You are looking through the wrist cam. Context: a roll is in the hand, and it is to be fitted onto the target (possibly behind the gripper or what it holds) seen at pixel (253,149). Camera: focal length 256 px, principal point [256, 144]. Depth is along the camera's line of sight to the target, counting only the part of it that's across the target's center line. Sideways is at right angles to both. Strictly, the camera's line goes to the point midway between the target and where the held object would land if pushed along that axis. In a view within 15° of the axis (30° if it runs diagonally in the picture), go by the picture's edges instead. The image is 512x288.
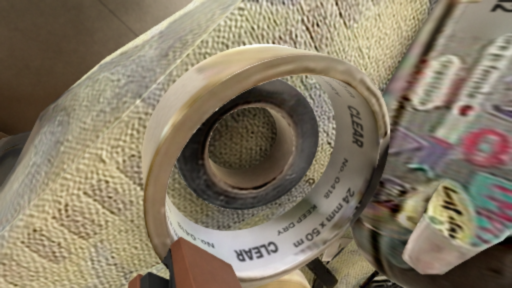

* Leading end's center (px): [257, 157]
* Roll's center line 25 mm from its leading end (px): [283, 190]
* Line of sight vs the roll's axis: 36.8°
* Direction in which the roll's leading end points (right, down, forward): [-0.37, -0.43, 0.83]
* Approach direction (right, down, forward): [-0.33, -0.39, 0.86]
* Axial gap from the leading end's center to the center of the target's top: 7 mm
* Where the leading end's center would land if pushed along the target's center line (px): [252, 151]
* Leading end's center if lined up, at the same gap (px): [258, 156]
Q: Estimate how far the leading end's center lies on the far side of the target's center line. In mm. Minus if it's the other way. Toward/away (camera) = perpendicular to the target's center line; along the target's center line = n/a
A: 0
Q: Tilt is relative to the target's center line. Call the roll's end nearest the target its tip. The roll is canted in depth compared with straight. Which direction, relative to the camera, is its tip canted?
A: Toward the camera
